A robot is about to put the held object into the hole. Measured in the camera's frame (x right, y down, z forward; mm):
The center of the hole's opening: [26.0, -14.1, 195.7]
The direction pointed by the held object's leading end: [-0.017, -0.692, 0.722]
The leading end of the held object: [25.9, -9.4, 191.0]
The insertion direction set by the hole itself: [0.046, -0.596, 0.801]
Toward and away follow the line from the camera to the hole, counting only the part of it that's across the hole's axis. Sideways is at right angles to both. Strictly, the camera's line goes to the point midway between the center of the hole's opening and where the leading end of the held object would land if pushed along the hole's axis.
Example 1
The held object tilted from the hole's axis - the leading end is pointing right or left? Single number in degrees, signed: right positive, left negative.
-2
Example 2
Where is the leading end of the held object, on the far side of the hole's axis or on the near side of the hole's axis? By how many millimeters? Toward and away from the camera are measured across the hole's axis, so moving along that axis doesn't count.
far side, 1 mm
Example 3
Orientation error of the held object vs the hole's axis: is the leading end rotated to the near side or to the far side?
near side
